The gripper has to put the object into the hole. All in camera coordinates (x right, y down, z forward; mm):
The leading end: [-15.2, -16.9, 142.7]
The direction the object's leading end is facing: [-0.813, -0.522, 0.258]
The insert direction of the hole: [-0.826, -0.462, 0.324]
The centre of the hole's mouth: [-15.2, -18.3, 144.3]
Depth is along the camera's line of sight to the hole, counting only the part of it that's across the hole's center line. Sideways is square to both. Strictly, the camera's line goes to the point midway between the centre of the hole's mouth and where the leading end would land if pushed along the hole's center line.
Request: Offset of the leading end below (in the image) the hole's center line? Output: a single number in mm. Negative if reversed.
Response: +1.2

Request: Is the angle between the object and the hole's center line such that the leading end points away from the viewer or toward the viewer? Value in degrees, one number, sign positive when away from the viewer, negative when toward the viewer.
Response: -4

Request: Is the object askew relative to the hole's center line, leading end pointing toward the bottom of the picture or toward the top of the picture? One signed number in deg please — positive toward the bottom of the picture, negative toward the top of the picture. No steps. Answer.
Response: -4

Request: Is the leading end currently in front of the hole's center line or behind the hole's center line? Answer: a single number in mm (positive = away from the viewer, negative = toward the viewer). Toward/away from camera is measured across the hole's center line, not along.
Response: -1.3
